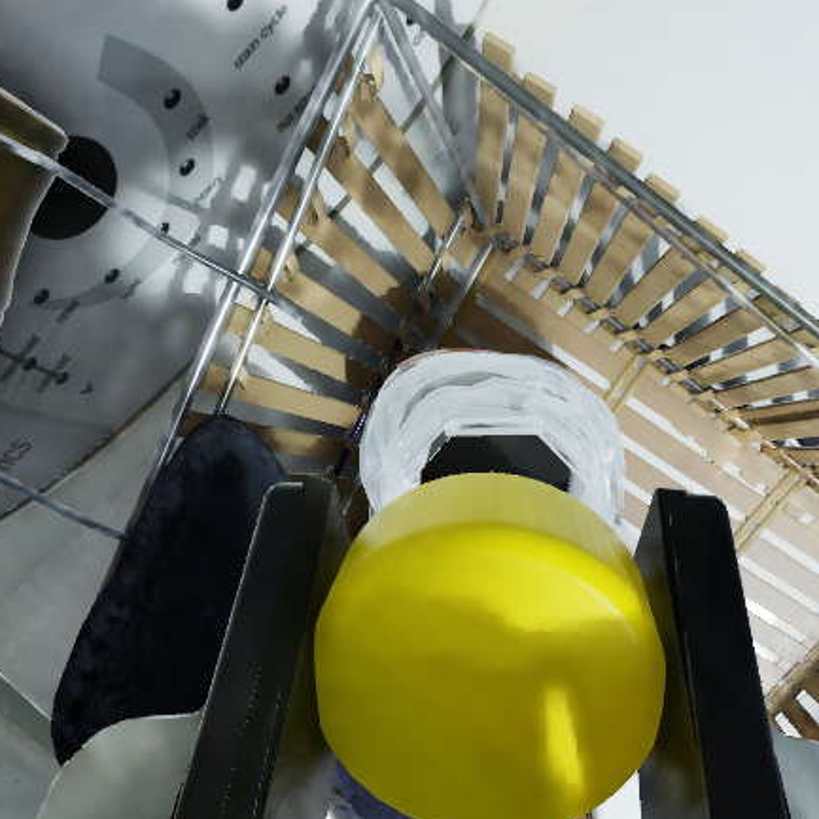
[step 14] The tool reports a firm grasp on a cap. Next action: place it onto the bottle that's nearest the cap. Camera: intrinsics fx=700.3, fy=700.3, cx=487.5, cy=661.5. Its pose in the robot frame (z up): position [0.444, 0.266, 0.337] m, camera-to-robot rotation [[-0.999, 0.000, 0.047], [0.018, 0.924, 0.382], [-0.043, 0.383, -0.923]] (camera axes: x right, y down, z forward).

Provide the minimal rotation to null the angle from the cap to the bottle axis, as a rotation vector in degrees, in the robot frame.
[8, 1, 0]

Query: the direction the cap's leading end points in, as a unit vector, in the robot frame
[0.01, -0.14, -0.99]

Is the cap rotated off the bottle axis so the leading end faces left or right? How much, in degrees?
Left, 1°

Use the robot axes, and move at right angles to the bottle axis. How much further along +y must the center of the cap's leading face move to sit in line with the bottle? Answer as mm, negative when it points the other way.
-7

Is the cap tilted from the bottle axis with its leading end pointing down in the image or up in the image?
Up

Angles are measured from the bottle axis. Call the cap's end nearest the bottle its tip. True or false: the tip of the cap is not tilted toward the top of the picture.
False

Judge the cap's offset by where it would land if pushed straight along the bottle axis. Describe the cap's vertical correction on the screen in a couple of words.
Move it up

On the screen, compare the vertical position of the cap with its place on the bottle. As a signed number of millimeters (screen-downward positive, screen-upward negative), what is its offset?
+7 mm

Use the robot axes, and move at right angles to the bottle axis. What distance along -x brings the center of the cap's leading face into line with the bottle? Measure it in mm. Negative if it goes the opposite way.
0
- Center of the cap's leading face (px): (491, 627)
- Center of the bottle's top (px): (496, 539)
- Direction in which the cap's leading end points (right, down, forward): [0.03, -0.51, 0.86]
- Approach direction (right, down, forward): [0.04, -0.38, 0.92]
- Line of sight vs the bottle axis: 13°

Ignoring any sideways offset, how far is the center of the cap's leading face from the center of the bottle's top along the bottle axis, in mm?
Hard to tell when looking along the axis: probably 11 to 22 mm. A look from the side would settle it.
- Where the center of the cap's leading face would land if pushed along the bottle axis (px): (495, 592)
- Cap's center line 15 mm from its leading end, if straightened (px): (485, 681)
